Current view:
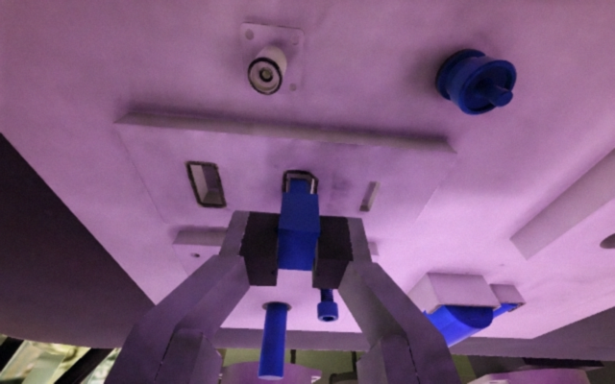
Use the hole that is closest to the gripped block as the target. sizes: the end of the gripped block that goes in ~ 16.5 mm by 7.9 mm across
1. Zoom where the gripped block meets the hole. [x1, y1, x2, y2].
[230, 130, 380, 280]
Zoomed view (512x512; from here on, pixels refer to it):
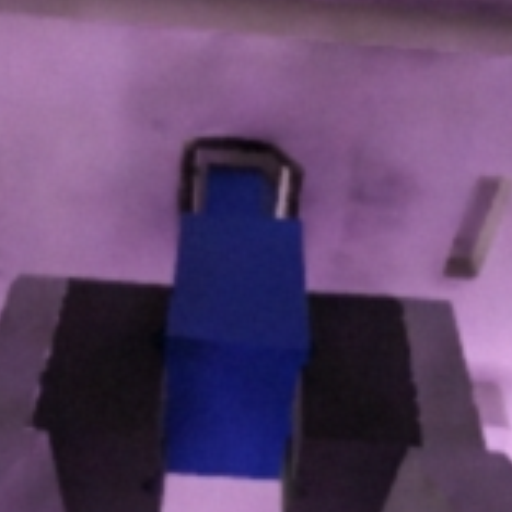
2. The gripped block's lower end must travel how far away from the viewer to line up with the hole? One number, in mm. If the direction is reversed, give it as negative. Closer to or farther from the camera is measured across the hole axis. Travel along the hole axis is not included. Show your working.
Leading end at (237, 220), hole at (238, 217)
Gap along the axis ≈ 2.4 mm
Pushed straight in, it lands at (237, 206)
Its miss has a component of 11.1 px toward the viewer
Scale that way ≈ 6.24 px/mm
Offset = 11.1 / 6.24 = 1.8 mm
So: 1.8
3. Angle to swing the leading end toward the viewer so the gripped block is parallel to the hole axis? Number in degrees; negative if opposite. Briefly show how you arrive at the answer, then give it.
Leading end at (237, 220)
20 mm back along its center line: (230, 361)
If it were straight, that would be at (230, 361)
The difference has a component of 0.2 px toward the viewer
At about 6.35 px/mm, that's 0.2 / 6.35 = 0.0 mm
Its back end leans asin(0.0 / 20) = 0° that way
So: 0
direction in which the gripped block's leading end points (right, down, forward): [0.00, -0.67, 0.74]
